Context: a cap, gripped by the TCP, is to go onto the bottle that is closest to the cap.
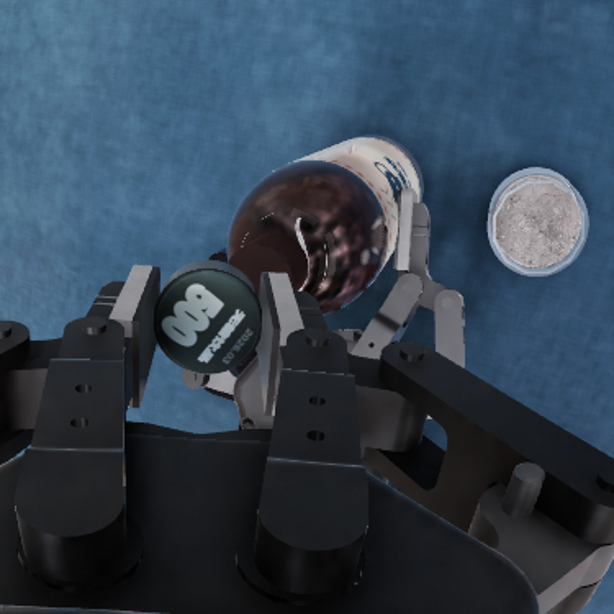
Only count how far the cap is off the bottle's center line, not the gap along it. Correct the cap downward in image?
Yes

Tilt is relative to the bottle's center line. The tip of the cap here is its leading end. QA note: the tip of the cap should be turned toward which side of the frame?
Right

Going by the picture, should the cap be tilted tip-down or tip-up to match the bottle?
tip-up
